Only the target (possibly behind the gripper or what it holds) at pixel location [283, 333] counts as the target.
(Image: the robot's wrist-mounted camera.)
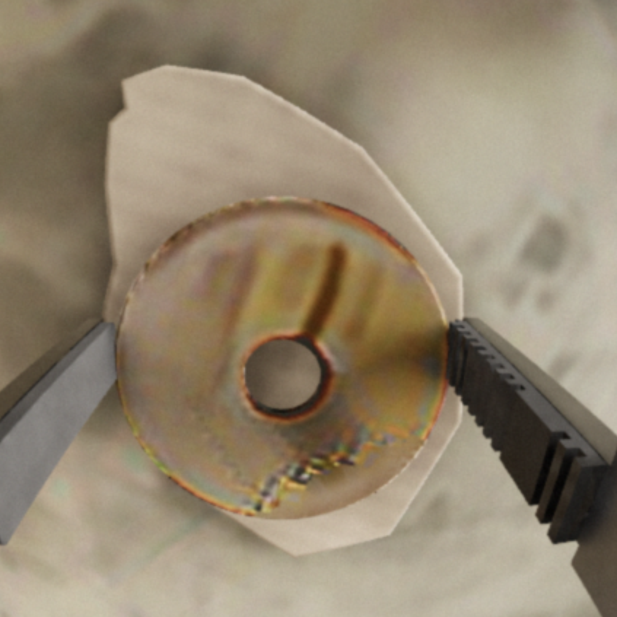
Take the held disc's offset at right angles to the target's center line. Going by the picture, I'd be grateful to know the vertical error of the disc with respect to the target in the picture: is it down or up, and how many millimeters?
Down, 4.3 mm
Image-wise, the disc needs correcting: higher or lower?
Higher
